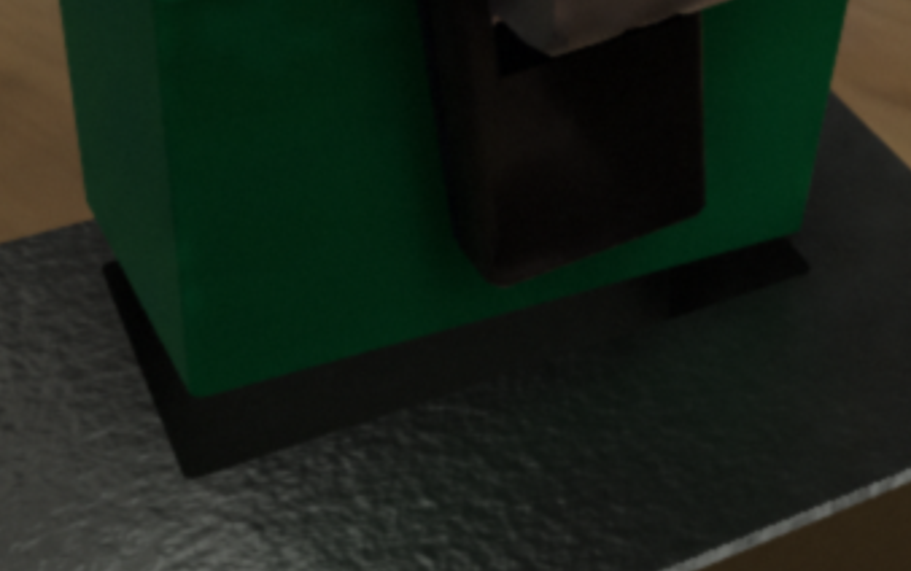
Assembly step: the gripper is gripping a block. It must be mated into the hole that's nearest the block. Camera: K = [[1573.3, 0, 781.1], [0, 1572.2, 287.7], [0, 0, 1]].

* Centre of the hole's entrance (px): (463, 267)
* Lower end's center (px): (460, 214)
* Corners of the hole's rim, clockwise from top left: (99, 264), (671, 107), (814, 270), (185, 482)
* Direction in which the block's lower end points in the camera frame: [-0.16, 0.78, 0.61]
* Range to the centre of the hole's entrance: 16.5 cm
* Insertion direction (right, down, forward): [-0.06, 0.75, 0.66]
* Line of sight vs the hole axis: 50°
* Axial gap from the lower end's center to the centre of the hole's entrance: 6.8 mm
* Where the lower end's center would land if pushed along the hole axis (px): (465, 266)
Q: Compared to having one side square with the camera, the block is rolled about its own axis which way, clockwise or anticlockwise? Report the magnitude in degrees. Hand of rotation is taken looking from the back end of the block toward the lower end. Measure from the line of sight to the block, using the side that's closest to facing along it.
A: Anticlockwise, 27°
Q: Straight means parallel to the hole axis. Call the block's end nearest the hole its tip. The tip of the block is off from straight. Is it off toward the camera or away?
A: toward
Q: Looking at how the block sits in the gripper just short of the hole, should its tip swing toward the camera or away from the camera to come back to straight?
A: Its tip should swing 2° away from the camera.
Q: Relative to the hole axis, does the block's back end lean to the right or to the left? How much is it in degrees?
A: Right, 6°
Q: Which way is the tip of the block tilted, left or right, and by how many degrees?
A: Left, 6 degrees
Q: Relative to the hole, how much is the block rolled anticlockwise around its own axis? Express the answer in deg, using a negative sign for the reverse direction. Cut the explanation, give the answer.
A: 4
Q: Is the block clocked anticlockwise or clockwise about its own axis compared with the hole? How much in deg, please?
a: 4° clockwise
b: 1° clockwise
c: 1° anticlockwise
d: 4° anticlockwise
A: d
